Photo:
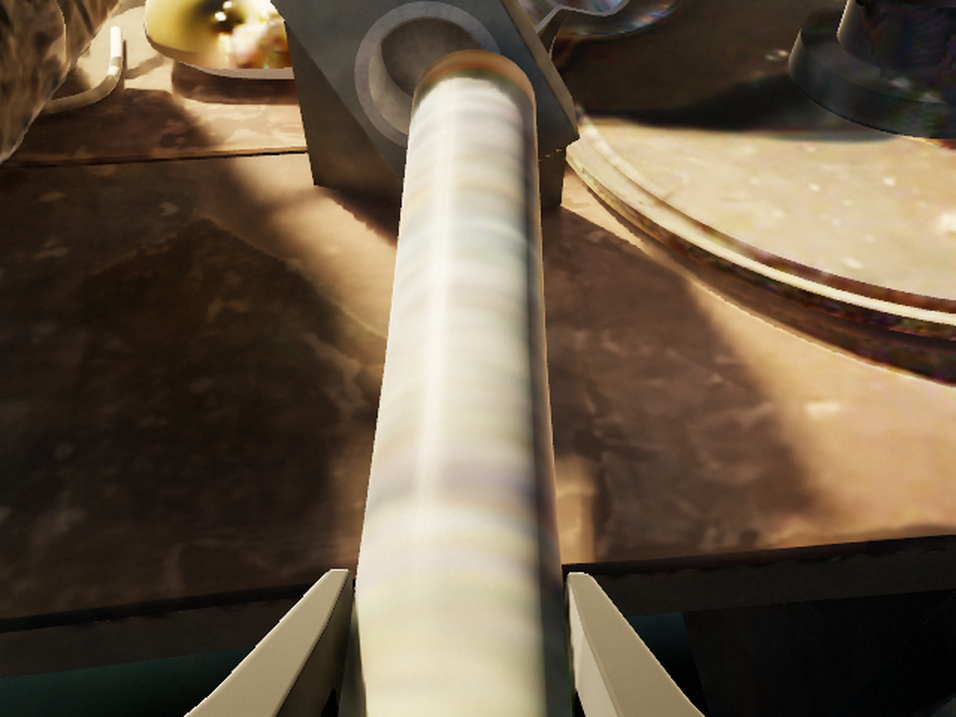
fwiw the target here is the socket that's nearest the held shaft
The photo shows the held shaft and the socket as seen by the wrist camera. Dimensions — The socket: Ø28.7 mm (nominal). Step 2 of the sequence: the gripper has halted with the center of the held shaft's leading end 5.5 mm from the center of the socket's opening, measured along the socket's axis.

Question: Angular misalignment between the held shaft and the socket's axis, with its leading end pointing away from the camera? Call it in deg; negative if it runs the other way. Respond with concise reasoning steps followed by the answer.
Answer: Leading end at [474, 104]
50 mm back along its center line: [469, 251]
If it were straight, that would be at [467, 202]
The difference has a component of 51.2 px farther from the camera
At about 4.82 px/mm, that's 51.2 / 4.82 = 10.6 mm
Its rear end leans asin(10.6 / 50) = 12° that way, so its leading end points closer to the camera
=> -12

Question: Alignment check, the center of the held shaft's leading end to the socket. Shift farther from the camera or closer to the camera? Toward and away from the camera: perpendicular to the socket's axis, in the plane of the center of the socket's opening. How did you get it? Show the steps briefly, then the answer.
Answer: Leading end at [474, 104], socket at [430, 81]
Gap along the axis ≈ 5.5 mm
Pushed straight in, it lands at [474, 96]
Its miss has a component of 7.4 px farther from the camera
Scale that way ≈ 4.24 px/mm
Offset = 7.4 / 4.24 = 1.7 mm
=> closer

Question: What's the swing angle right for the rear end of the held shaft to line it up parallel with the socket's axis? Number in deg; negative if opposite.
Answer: -2

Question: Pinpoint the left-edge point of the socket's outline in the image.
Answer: [368, 71]

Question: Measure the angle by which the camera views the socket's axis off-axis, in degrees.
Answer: 19°

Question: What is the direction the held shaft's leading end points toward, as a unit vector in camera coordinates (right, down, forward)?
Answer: [0.01, -0.76, 0.65]

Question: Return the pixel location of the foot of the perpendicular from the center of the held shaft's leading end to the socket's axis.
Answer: [428, 89]

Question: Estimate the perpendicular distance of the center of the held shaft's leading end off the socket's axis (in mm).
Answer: 11.0 mm
